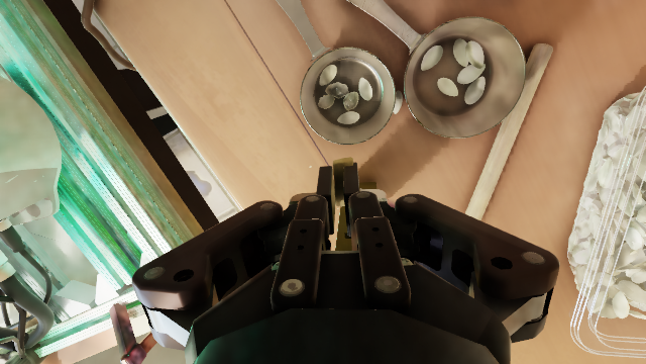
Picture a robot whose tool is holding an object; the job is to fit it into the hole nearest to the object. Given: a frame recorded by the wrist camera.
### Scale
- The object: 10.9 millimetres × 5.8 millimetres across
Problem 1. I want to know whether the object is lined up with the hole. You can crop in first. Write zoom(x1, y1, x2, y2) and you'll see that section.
zoom(280, 120, 420, 260)
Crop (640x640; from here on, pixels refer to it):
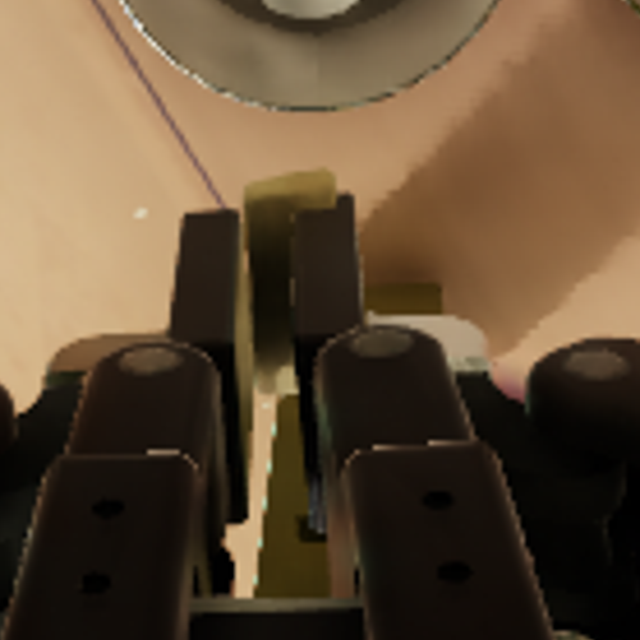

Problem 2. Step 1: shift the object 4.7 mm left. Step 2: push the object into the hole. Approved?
Not yet. That move goes the wrong way. Tilt the object's tail end 5° to the far side, pivoting on its leading end. Move the object 4.7 mm right. Then guide it straight in.

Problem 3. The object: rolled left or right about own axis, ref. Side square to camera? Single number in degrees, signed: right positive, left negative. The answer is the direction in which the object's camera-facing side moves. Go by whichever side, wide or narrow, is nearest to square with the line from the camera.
-1

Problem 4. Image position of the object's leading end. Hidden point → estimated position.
(295, 392)

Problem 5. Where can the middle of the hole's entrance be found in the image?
(344, 528)

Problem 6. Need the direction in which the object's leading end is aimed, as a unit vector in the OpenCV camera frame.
[0.06, 0.91, 0.41]

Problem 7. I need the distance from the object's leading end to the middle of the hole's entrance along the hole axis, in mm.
18.6 mm

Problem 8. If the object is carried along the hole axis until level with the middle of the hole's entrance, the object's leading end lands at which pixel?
(306, 531)

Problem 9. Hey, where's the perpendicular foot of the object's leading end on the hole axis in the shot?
(335, 389)

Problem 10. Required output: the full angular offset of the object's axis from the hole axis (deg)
5°
